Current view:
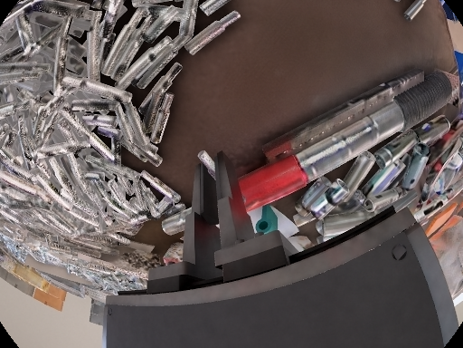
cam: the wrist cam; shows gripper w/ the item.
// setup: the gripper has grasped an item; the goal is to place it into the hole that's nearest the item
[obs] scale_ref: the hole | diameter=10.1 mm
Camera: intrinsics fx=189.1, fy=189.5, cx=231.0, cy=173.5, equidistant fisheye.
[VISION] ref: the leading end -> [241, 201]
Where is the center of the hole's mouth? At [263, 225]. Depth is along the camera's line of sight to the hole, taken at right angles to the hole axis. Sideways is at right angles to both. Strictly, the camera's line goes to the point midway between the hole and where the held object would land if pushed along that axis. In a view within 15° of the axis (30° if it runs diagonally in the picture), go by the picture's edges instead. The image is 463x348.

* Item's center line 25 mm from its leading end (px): [225, 182]
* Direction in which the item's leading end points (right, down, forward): [0.50, 0.64, 0.58]
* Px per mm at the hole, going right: 1.0
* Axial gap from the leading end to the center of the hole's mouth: 48.2 mm
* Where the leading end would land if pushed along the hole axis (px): [263, 227]
